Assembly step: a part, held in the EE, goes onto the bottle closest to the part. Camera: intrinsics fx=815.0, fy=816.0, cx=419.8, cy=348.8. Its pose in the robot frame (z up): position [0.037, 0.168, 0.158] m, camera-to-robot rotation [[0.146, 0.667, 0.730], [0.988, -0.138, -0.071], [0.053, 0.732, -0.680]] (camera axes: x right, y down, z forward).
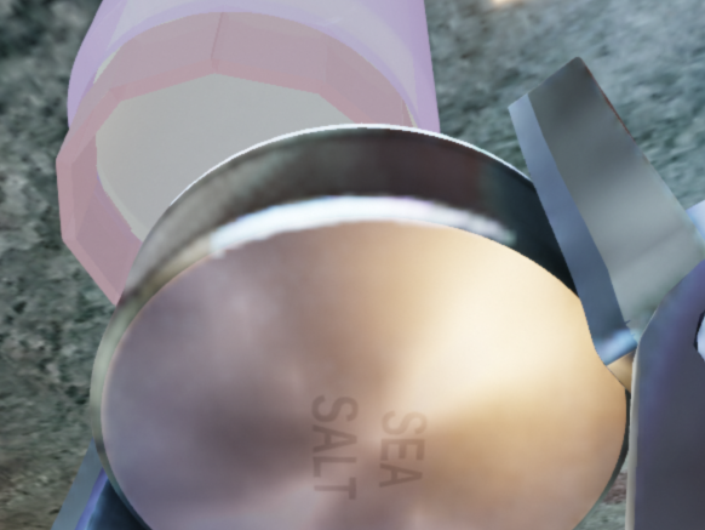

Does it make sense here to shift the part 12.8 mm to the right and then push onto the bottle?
Not yet. That move goes the wrong way. Tilt the part's tail end 11° further from the camera, pivoting on its leading end. Shift the part 12.8 mm to the left. Then guide it straight on.

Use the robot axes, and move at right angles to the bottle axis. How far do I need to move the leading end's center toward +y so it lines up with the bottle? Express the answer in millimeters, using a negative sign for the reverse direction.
-12.1

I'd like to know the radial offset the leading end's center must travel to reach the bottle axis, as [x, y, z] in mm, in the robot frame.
[-4.2, -12.1, 0.0]

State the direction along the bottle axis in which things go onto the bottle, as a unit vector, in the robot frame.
[0.00, 0.00, -1.00]

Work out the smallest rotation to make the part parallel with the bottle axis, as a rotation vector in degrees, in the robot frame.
[2, 11, 0]

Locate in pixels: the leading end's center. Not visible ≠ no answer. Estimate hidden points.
(368, 348)

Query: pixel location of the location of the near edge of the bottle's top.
(246, 60)

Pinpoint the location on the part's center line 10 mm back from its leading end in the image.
(368, 417)

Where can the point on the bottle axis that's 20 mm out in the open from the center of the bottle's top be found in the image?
(226, 373)

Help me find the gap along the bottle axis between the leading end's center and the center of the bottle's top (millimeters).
15.4 mm
